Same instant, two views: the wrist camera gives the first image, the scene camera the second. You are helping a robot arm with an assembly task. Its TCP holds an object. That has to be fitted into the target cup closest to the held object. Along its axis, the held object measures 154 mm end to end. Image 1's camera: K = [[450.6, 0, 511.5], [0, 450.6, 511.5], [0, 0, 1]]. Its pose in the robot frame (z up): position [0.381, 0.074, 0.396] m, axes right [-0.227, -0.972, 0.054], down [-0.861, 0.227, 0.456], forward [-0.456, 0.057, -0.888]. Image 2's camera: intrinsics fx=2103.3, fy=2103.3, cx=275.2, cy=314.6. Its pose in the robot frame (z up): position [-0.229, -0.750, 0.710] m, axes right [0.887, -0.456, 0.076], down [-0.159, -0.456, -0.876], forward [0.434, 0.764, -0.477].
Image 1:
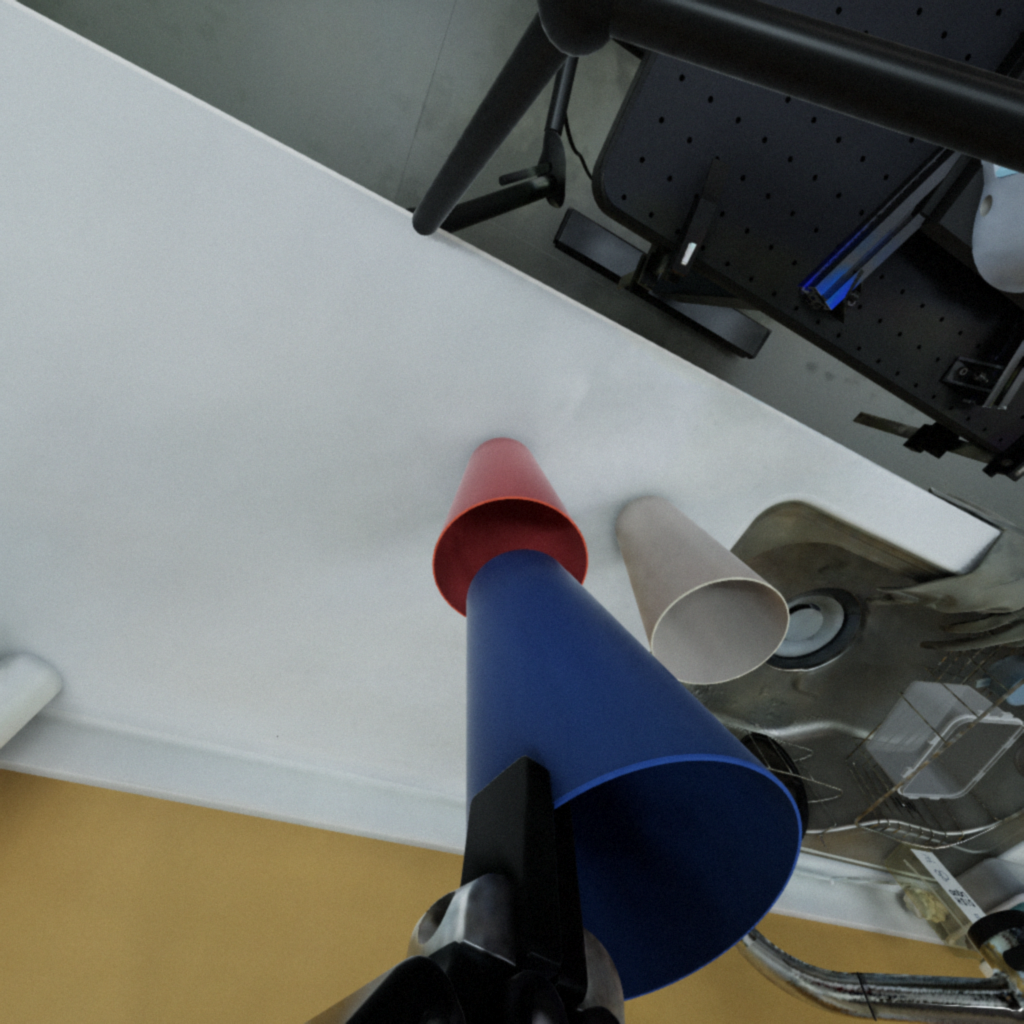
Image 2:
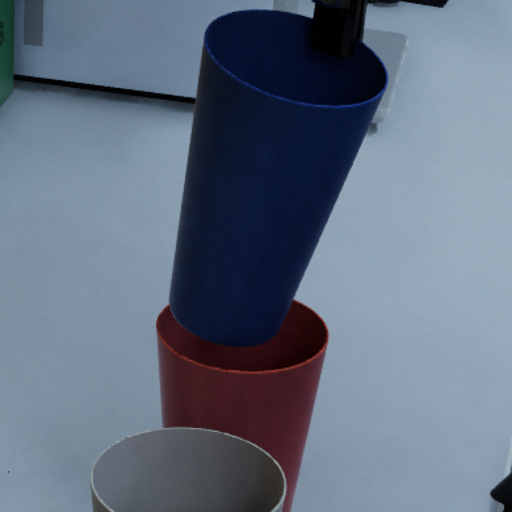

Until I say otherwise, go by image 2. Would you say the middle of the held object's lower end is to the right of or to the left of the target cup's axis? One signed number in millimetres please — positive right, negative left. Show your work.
Leading end at (224, 314), target cup at (242, 329)
Gap along the axis ≈ 11.9 mm
Pushed straight in, it lands at (222, 334)
Its miss has a component of 19.5 px left
Scale that way ≈ 1.91 px/mm
Offset = 19.5 / 1.91 = 10.2 mm
Answer: -10.2
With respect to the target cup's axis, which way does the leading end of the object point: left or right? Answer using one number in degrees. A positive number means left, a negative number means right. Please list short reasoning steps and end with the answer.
Leading end at (224, 314)
50 mm back along its center line: (246, 235)
If it were straight, that would be at (230, 227)
The difference has a component of 16.5 px right
At about 1.98 px/mm, that's 16.5 / 1.98 = 8.3 mm
Its back end leans asin(8.3 / 50) = 10° that way, so its leading end points left
Answer: 10
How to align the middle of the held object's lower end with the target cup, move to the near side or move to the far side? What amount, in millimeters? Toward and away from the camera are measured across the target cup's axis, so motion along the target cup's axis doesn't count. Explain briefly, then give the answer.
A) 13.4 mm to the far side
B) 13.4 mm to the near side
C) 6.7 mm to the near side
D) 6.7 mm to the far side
Image 2: leading end at (224, 314), target cup at (242, 329)
Image 1: leading end at (518, 595), target cup at (510, 567)
Let g be the gap along the axis, d the offset away from image 2's camera, and s the offset to the right in image 2
s ≈ -10.2 mm
In image 2 it looks 7.2 mm out along the axis: 0.88 g + 0.48 d = 7.2
In image 1 it looks 2.9 mm across the axis (right is positive): -0.94 d + 0.33 s = 2.9
Solving: g = 11.8 mm, d = -6.7 mm
Answer: D
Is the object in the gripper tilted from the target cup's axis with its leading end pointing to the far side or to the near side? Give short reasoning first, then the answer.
Leading end at (224, 314)
50 mm back along its center line: (246, 235)
If it were straight, that would be at (230, 227)
The difference has a component of 4.4 px to the near side
At about 0.88 px/mm, that's 4.4 / 0.88 = 5.0 mm
Its back end leans asin(5.0 / 50) = 6° that way, so its leading end points to the far side
Answer: far side
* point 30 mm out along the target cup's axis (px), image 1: (513, 599)
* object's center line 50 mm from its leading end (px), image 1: (540, 648)
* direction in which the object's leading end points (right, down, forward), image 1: [-0.19, -0.32, 0.93]
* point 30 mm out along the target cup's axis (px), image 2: (246, 278)
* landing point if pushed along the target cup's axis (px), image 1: (517, 583)
